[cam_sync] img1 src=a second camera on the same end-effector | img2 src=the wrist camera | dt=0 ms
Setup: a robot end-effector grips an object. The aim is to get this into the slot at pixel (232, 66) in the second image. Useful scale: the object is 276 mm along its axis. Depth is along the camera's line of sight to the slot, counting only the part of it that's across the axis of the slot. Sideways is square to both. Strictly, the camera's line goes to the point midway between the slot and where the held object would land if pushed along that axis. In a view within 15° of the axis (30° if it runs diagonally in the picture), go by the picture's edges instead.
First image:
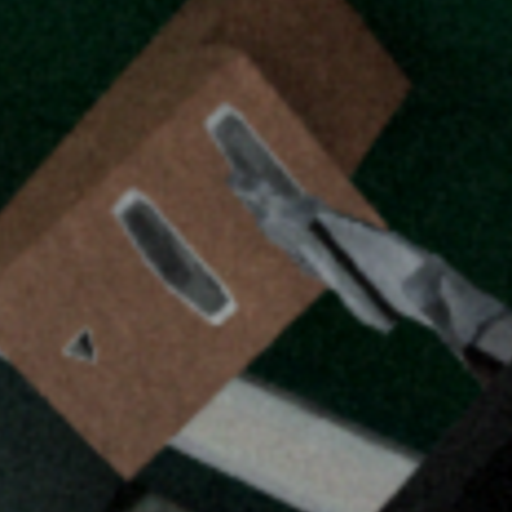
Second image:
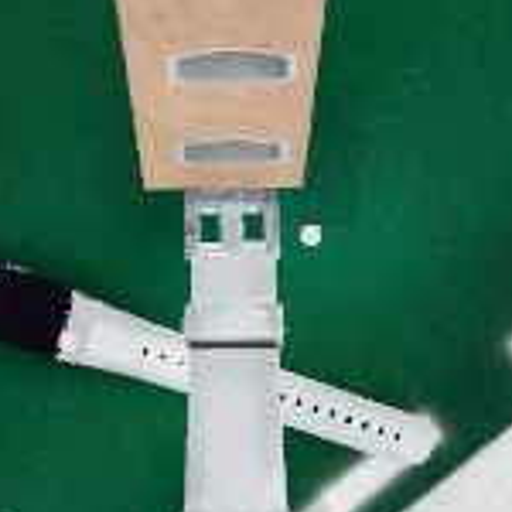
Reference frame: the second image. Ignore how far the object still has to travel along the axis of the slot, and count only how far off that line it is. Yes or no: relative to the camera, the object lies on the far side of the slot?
Yes
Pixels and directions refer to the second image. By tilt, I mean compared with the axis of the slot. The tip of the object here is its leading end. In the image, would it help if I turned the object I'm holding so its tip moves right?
No
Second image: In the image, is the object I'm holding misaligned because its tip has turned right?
Yes
